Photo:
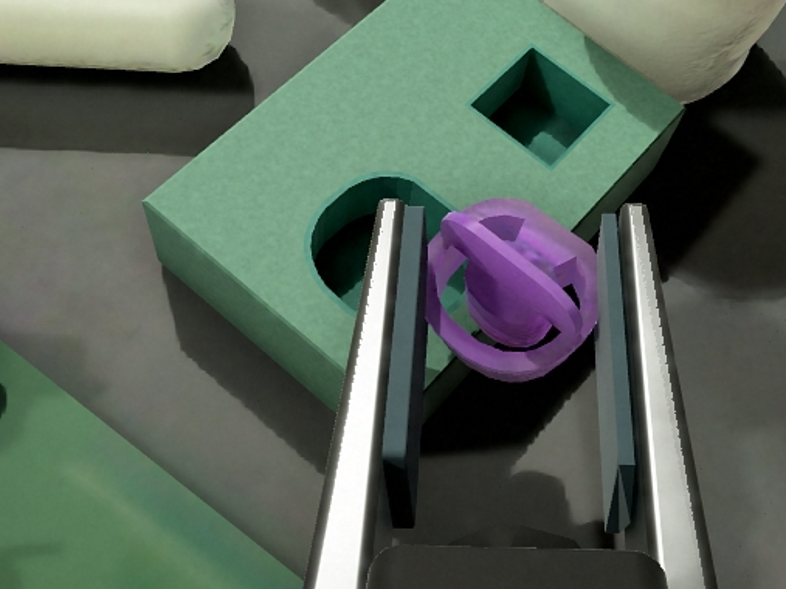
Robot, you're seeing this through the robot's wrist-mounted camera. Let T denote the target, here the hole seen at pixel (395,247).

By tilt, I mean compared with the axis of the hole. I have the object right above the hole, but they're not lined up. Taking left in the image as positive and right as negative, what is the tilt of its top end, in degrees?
7.7°
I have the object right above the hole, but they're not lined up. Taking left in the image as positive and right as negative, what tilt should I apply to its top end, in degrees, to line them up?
-7.7°
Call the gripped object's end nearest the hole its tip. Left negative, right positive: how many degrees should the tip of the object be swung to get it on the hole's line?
-7.7°
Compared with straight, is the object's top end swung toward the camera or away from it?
The top end is swung toward the camera.
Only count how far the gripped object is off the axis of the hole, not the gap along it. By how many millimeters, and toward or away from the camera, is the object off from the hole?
11 mm toward the camera.
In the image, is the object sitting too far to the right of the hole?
Yes
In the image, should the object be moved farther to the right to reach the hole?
No
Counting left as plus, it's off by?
-22 mm
